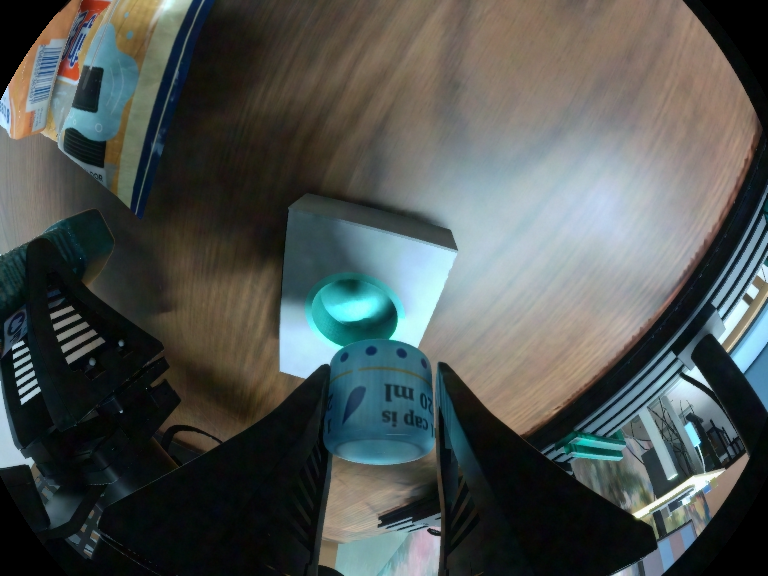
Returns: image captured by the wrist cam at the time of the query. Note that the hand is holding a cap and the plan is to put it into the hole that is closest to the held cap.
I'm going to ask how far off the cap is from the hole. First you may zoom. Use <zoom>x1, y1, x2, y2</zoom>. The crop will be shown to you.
<zoom>230, 210, 530, 510</zoom>
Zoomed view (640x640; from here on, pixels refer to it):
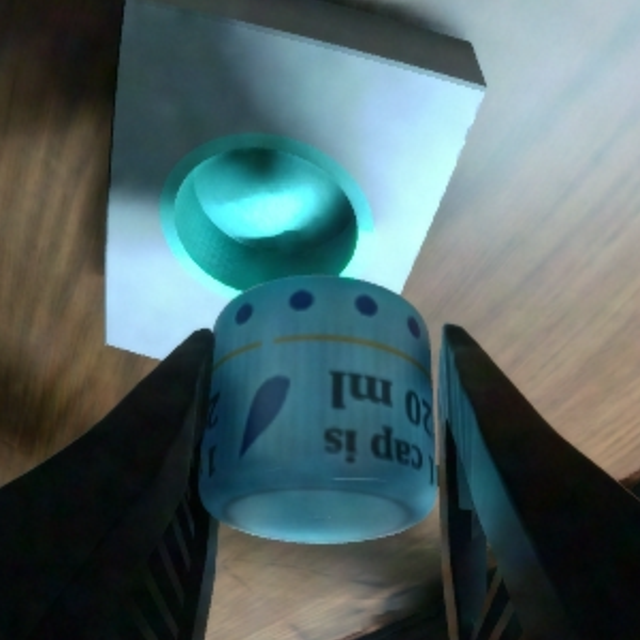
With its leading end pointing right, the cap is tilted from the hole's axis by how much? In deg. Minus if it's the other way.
-5
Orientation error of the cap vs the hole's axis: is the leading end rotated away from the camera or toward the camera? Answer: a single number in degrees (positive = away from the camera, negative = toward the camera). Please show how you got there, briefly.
If it were straight, the cap would be seen about 48° from end-on
It's seen about 56° from end-on
Its tail end leans 56 - 48 = 8° away from the camera, so its leading end points toward the camera
Final answer: -8
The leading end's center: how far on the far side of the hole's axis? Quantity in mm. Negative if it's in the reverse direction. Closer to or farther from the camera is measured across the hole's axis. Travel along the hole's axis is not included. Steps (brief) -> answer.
Leading end at (320, 337), hole at (264, 229)
Gap along the axis ≈ 29.0 mm
Pushed straight in, it lands at (334, 227)
Its miss has a component of 14.8 px toward the camera
Scale that way ≈ 4.01 px/mm
Offset = 14.8 / 4.01 = 3.7 mm
Final answer: -3.7
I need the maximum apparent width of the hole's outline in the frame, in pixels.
186 px
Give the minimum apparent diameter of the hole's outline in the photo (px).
145 px
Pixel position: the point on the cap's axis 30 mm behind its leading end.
(317, 518)
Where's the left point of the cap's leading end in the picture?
(214, 324)
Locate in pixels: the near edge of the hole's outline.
(276, 150)
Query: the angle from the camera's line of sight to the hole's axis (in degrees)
39°
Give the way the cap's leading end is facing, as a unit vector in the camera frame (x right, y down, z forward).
[0.01, -0.65, 0.76]
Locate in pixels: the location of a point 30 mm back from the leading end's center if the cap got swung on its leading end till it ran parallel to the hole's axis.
(300, 504)
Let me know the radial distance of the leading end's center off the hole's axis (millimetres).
14.0 mm
